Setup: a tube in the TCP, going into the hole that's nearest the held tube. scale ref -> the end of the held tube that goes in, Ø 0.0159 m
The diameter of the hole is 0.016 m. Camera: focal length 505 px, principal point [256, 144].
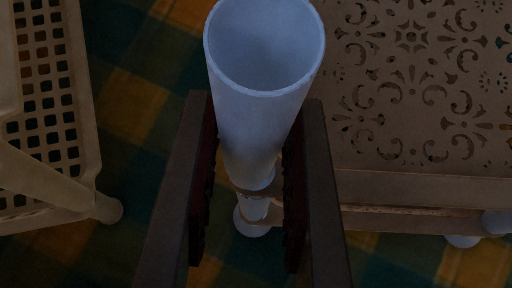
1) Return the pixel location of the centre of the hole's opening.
[254, 169]
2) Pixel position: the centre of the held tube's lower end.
[247, 169]
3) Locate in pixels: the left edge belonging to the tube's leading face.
[227, 169]
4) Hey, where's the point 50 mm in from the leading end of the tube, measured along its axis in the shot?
[251, 141]
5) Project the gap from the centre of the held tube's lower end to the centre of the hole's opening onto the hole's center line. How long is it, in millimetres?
Can't tell exactly when looking along the axis: probably 0 to 6 mm. A look from the side would help.
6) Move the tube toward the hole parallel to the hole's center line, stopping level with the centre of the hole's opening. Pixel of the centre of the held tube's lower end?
[247, 170]
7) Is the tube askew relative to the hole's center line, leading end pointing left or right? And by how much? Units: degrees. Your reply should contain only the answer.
Left, 1°
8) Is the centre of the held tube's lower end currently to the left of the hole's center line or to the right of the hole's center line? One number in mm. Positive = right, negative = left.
-2.6
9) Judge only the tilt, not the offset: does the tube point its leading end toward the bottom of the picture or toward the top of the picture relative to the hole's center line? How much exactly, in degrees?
Up, 1°
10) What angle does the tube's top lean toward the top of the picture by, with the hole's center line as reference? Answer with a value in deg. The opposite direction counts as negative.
-1
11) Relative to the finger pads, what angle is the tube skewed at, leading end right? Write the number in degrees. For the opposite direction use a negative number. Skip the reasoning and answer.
0
